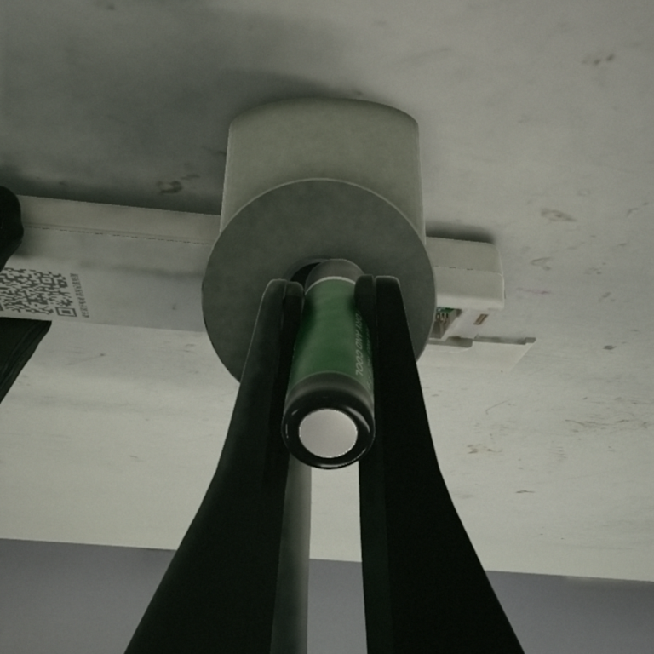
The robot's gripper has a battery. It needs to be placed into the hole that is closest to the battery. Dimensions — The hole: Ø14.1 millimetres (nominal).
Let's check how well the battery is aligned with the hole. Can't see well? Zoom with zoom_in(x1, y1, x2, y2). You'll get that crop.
zoom_in(200, 140, 460, 400)
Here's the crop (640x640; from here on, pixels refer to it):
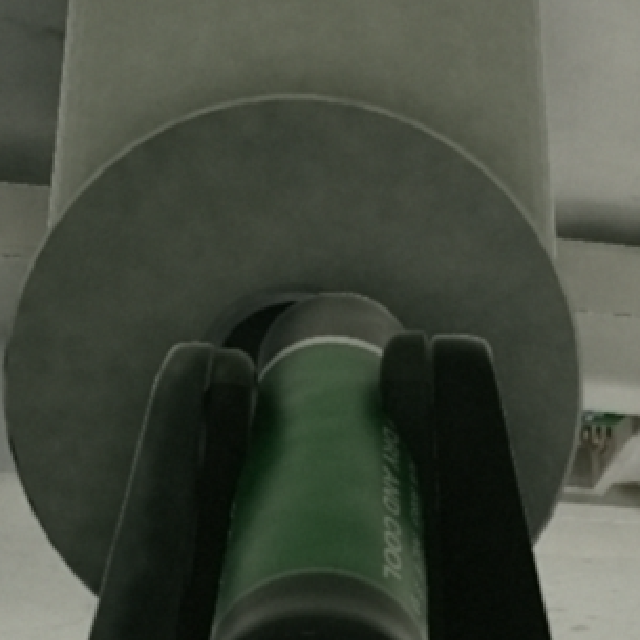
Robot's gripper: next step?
Swing the battery's tail end 23° up in the image, pivoting on its leading end. Shift the battery 3.6 mm left and 1.8 mm down in the image. Then guide it straight in.
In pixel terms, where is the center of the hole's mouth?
(292, 385)
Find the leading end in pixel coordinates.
(337, 355)
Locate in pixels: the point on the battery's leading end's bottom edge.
(338, 423)
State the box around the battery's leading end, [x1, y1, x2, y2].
[263, 286, 411, 422]
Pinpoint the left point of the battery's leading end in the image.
(263, 355)
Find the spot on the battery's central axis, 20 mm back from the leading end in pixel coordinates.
(329, 486)
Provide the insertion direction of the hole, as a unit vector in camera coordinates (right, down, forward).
[0.02, -0.03, 1.00]
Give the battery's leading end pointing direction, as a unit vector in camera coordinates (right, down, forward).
[0.03, -0.42, 0.91]
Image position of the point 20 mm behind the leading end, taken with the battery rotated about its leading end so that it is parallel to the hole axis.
(333, 345)
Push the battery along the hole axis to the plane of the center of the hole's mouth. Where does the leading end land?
(339, 361)
